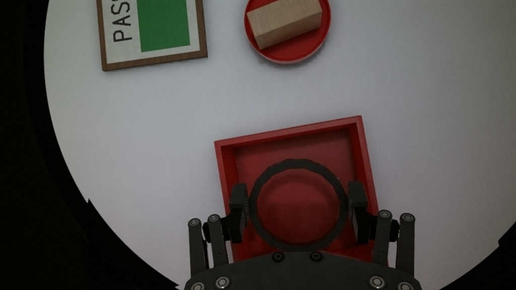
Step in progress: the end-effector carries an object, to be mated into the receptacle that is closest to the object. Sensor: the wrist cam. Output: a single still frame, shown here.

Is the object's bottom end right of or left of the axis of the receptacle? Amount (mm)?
Left, 0.3 mm
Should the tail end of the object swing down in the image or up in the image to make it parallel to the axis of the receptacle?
Up
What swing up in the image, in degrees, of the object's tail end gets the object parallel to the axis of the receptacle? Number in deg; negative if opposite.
12
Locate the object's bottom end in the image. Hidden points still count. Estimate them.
[297, 205]
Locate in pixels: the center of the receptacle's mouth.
[298, 202]
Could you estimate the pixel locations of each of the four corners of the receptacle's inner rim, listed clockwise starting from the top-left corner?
[219, 145], [356, 121], [382, 263], [241, 281]
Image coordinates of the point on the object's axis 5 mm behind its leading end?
[297, 208]
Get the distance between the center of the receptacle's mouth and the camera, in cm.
21.2 cm
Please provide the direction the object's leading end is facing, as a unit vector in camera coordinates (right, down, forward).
[0.12, -0.19, 0.97]
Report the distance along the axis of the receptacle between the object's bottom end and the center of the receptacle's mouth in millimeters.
Unclear from nearly end-on: probably 0 to 14 mm. A side view would settle it.
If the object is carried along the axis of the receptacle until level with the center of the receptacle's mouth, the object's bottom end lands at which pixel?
[297, 203]
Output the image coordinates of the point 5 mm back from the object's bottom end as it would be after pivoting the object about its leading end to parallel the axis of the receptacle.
[297, 206]
